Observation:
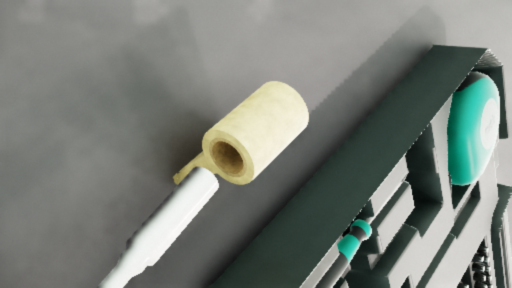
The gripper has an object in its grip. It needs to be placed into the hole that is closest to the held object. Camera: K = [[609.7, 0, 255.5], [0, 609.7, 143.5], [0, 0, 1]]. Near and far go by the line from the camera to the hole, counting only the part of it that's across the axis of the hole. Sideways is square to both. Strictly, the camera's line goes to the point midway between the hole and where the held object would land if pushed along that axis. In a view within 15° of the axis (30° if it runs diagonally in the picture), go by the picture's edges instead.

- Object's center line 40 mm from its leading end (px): x=121, y=273
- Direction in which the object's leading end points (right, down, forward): [0.50, -0.60, 0.62]
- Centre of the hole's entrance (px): x=227, y=157
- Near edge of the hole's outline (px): x=236, y=149
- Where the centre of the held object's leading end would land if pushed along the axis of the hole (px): x=224, y=161
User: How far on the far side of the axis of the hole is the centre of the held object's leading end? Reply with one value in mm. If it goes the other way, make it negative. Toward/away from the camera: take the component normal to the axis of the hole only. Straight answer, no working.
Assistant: 3
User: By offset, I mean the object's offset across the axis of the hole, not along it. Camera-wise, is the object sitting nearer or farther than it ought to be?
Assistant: farther
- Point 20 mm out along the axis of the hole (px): x=186, y=194
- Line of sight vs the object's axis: 57.1 deg
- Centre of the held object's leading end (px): x=205, y=178
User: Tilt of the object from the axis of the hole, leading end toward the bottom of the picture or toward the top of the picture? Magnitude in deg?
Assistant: Up, 5.6 deg
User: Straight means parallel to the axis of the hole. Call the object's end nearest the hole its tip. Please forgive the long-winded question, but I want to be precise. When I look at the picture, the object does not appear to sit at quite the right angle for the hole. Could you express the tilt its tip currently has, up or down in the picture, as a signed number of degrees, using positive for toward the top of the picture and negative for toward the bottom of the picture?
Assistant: +5.6°
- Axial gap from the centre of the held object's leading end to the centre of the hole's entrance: 10 mm
